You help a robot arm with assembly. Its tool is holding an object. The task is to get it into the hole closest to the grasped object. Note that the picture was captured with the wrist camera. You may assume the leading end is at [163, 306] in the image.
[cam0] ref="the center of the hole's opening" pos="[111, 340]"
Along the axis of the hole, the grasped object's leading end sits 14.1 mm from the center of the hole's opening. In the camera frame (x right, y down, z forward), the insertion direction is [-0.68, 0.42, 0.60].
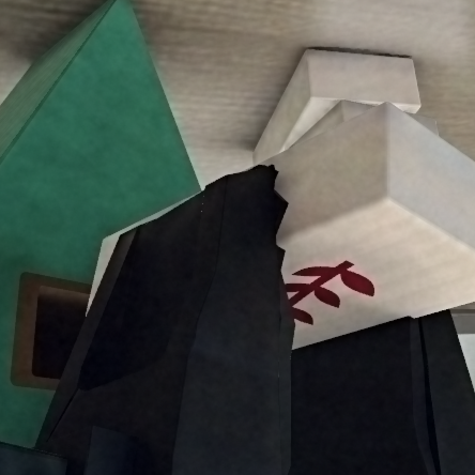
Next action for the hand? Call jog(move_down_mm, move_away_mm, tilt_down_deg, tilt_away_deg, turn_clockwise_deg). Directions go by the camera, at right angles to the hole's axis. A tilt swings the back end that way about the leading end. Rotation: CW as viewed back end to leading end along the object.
jog(1.9, -2.0, -2, 0, -10)
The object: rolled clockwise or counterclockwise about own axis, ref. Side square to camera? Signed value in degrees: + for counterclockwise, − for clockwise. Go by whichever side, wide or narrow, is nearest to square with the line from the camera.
-35
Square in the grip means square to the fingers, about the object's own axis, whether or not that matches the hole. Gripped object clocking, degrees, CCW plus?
-2°
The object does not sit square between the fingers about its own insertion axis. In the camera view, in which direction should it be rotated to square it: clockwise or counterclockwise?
Counterclockwise
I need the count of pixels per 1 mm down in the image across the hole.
5.8
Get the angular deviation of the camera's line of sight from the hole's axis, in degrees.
36 deg
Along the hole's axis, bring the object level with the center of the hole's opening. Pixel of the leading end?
[116, 327]
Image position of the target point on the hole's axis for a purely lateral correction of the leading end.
[159, 321]
